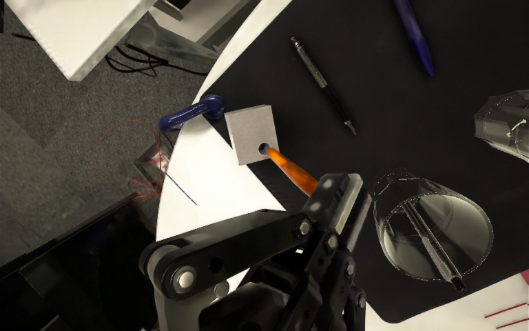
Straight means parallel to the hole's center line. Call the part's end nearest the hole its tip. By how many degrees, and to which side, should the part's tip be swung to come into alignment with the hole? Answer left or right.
2 degrees, right
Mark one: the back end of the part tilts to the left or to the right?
right
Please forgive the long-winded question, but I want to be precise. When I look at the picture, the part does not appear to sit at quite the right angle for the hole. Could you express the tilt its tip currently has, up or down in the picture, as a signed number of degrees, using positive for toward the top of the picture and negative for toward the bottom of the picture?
+4°
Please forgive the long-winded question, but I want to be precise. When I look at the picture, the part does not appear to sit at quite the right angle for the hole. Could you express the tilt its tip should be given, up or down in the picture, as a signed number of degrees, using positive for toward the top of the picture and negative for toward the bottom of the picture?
-4°
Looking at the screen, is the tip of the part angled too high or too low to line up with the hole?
Too high
